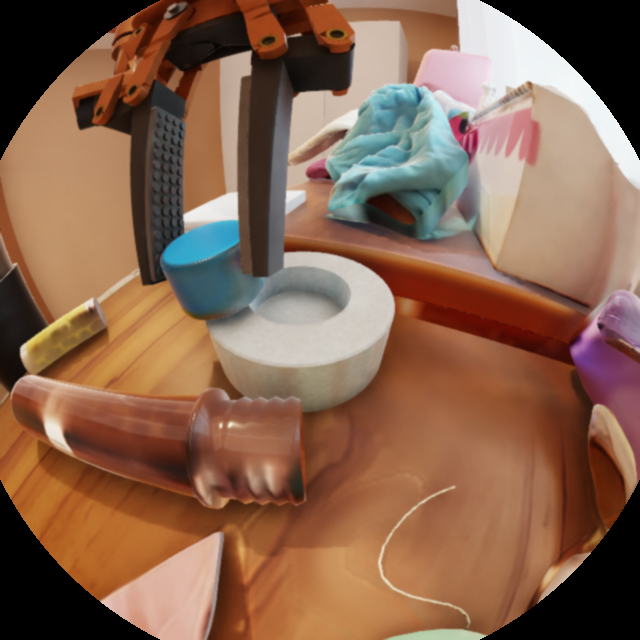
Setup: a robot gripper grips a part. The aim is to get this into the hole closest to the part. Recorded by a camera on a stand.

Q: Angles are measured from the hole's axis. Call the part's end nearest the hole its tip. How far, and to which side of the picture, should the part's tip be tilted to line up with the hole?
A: 5° to the left
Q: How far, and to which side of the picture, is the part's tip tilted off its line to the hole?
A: 5° to the right
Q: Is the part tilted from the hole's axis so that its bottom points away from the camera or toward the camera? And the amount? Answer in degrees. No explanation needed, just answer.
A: Away, 4°
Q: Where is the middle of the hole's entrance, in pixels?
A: [298, 290]
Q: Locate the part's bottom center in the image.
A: [221, 289]
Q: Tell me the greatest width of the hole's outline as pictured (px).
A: 104 px
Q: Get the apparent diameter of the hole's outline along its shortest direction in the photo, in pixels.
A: 59 px
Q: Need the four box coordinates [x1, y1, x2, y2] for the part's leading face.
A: [181, 265, 264, 321]
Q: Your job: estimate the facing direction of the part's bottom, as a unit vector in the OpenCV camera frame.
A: [0.05, 0.70, 0.71]
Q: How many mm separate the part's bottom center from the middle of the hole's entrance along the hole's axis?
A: 2.9 mm
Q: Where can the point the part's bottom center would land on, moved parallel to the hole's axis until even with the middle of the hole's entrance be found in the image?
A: [223, 296]
